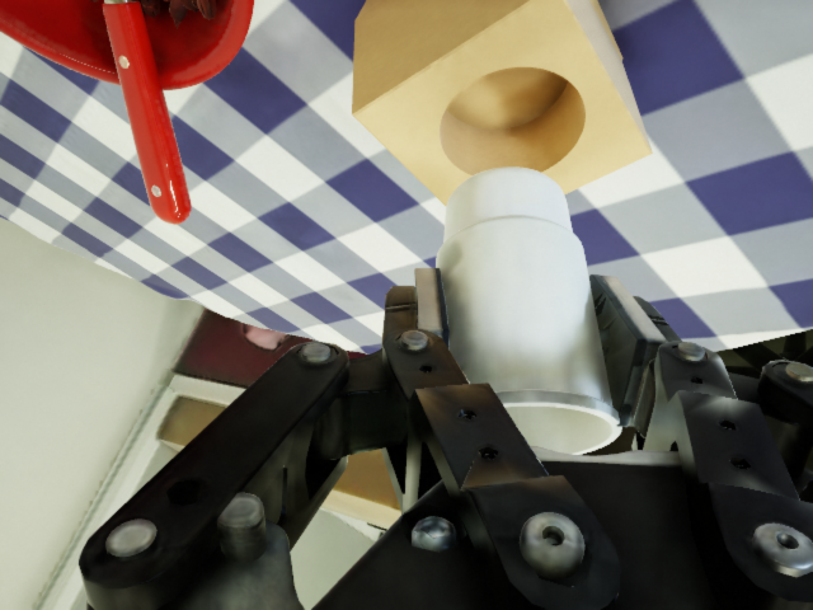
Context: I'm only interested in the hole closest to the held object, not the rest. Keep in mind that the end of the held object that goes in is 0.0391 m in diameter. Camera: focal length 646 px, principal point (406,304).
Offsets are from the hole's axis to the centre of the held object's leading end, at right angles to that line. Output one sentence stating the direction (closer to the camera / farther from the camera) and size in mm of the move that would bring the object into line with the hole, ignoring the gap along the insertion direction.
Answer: Move it 1.9 mm farther from the camera.
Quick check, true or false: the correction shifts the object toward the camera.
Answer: False
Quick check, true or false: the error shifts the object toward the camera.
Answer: True
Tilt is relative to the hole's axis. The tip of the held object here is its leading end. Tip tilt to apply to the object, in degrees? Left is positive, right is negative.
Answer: +4°
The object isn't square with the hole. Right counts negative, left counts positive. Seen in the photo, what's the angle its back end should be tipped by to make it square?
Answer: -4°
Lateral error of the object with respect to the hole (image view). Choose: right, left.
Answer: Left
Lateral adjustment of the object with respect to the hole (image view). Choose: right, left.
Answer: Right
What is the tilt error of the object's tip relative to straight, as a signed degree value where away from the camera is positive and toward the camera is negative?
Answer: -5°
